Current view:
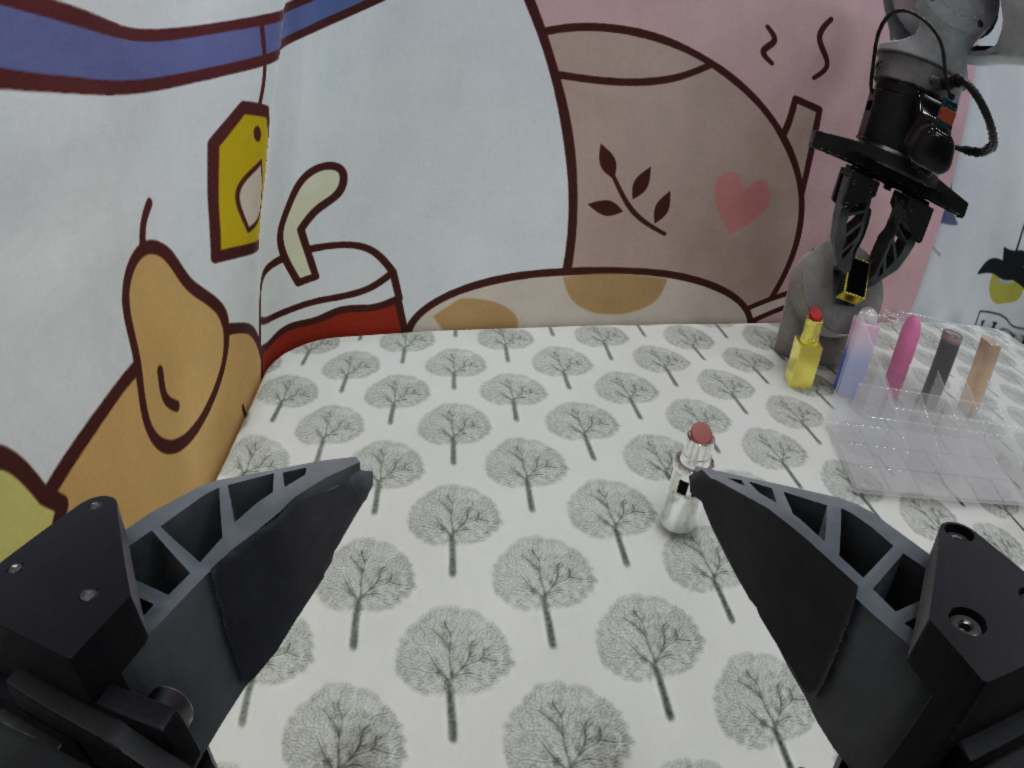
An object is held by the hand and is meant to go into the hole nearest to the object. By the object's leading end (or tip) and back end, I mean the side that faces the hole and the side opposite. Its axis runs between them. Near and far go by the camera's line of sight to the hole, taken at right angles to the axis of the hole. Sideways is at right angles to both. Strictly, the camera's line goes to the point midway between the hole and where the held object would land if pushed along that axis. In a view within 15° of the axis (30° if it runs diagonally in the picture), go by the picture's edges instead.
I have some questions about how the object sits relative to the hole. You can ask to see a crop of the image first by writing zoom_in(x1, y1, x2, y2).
zoom_in(790, 240, 890, 340)
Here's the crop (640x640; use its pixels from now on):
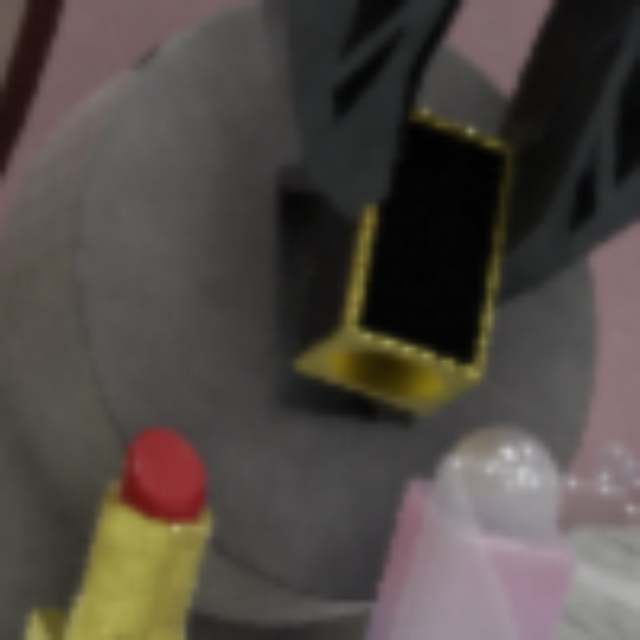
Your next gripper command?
Tilt the object's back end 6° down in the image, pivoting on its leading end. Roll it 12° counterclockwise, as seen from its back end. Move the object 0.6 mm away from the camera. Then push it straight in.
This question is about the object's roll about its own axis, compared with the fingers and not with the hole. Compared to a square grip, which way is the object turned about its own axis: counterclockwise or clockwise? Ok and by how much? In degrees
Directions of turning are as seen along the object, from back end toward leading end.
counterclockwise, 2°
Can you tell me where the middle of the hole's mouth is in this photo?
(346, 294)
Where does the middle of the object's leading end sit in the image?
(377, 277)
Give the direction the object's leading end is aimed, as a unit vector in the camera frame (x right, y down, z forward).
[0.24, 0.09, 0.97]
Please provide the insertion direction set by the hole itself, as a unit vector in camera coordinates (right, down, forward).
[0.18, 0.00, 0.98]
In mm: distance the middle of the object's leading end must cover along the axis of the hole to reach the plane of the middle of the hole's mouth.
12.1 mm
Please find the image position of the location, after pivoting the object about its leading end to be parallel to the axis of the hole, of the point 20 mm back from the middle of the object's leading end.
(439, 250)
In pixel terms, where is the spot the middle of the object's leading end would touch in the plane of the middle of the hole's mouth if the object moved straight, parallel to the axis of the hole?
(342, 293)
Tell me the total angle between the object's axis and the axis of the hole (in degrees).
6°
